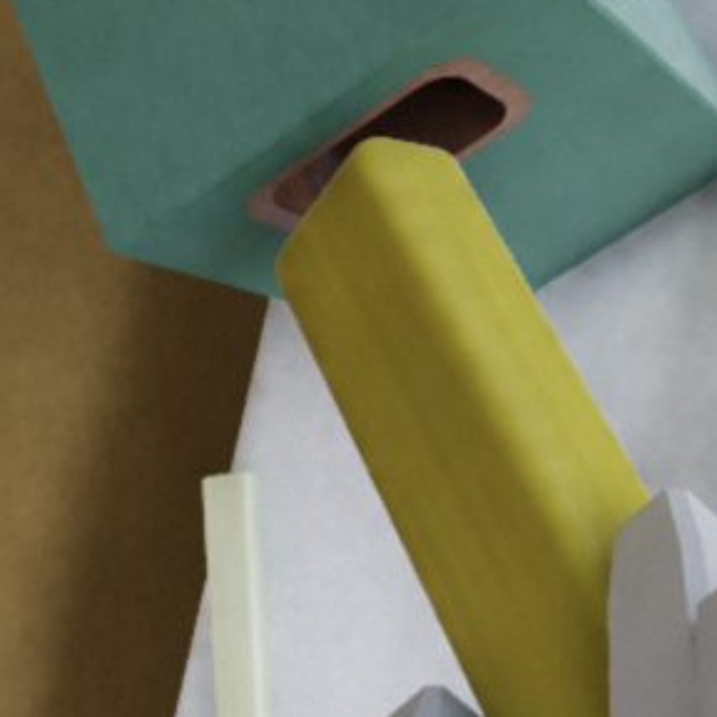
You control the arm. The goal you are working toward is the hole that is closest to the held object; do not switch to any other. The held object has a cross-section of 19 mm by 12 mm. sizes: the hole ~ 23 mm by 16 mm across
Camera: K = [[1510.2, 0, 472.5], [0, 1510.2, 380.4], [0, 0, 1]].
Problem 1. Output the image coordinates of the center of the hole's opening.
(390, 155)
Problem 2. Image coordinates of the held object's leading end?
(355, 201)
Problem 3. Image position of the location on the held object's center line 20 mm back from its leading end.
(441, 366)
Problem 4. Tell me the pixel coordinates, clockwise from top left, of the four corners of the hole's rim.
(256, 199), (447, 66), (518, 113), (342, 231)
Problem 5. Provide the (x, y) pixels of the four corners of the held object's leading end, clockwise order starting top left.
(359, 121), (452, 140), (352, 271), (259, 261)
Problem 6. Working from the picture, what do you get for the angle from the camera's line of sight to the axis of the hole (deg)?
64°
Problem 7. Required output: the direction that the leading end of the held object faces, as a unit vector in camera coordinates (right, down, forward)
[-0.41, -0.78, 0.48]
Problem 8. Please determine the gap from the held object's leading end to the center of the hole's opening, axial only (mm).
6.0 mm
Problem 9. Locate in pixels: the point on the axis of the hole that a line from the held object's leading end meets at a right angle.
(414, 206)
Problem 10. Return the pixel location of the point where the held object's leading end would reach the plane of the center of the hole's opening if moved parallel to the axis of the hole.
(331, 148)
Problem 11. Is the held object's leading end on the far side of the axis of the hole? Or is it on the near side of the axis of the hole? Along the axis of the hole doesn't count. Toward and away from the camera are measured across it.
Near side
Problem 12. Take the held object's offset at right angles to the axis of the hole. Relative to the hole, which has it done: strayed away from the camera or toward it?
toward
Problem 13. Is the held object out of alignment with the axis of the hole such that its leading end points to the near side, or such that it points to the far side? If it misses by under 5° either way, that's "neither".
Far side
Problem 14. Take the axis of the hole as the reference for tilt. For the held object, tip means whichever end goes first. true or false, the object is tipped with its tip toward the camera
false
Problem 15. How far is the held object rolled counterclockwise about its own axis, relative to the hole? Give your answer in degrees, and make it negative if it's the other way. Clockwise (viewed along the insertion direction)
+19
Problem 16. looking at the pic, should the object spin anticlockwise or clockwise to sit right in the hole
clockwise
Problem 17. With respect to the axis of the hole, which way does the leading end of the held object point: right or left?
Left
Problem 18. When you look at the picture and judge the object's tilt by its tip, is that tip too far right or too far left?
The tip is too far left.
